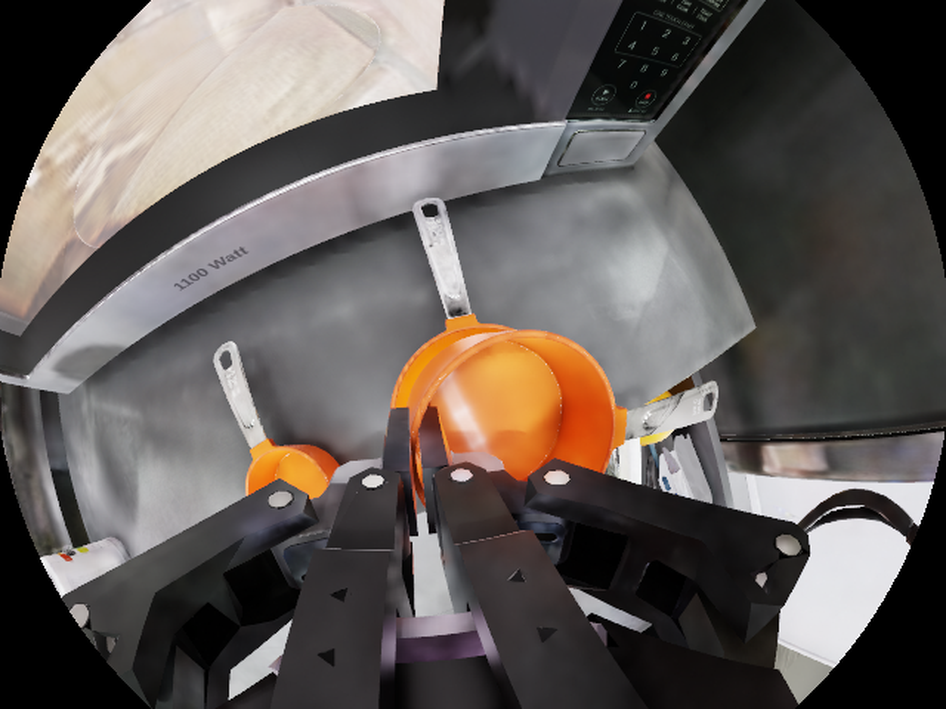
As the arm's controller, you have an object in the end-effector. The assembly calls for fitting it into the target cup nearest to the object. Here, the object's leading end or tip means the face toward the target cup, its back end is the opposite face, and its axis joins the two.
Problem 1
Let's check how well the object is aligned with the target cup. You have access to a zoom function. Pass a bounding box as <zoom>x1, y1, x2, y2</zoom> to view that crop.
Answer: <zoom>270, 210, 640, 580</zoom>
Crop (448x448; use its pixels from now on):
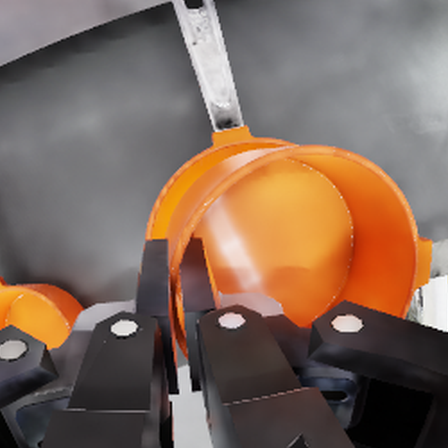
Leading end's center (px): [267, 253]
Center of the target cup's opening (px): [262, 249]
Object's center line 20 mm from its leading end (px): [290, 271]
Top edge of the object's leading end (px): [276, 149]
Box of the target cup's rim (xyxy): [152, 143, 363, 356]

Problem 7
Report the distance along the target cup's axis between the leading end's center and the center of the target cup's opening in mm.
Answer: Can't tell exactly when looking along the axis: roughly 11 to 27 mm. A look from the side would settle it.
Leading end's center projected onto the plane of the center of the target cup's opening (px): [259, 252]

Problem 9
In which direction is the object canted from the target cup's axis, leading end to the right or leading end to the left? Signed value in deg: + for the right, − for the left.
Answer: -10

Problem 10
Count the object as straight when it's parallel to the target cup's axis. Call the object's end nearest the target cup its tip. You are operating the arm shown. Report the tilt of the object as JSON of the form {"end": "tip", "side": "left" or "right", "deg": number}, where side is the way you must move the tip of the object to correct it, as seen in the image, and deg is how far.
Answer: {"end": "tip", "side": "right", "deg": 10}

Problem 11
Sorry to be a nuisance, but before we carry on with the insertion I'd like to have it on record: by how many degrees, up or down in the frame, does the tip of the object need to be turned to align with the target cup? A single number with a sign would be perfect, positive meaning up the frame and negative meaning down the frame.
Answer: -15°

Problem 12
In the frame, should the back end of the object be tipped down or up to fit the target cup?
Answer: up

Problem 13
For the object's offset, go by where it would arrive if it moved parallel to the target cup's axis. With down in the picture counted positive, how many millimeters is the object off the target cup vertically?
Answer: 1.2 mm

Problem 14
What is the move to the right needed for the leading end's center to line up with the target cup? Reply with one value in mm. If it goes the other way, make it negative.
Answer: 0.9
